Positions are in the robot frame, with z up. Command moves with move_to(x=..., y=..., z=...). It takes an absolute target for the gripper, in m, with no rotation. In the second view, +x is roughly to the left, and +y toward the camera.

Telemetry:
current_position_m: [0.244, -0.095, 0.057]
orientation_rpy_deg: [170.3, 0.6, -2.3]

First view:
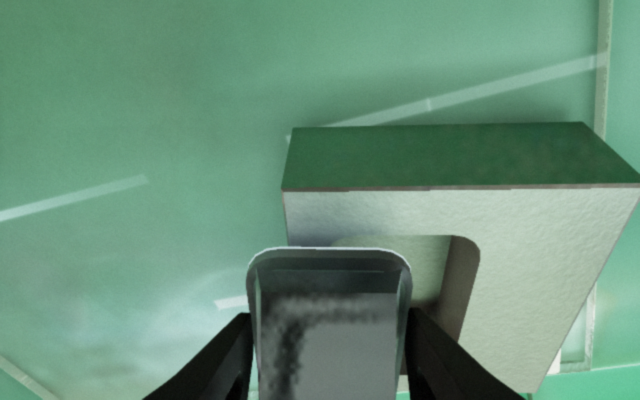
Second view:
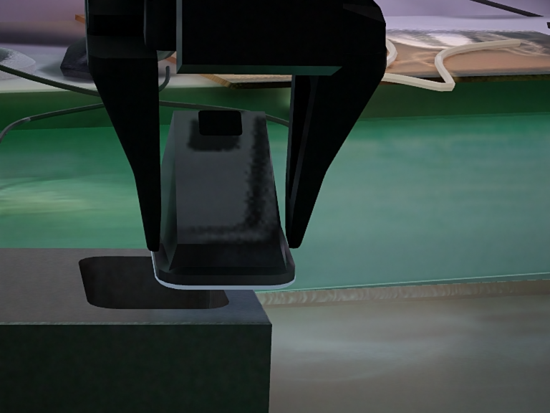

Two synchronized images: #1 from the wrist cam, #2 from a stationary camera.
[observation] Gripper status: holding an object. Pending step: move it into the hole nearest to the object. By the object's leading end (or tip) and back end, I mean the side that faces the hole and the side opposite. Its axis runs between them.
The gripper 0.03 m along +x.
move_to(x=0.274, y=-0.095, z=0.057)
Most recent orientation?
[170.3, 0.6, -2.3]
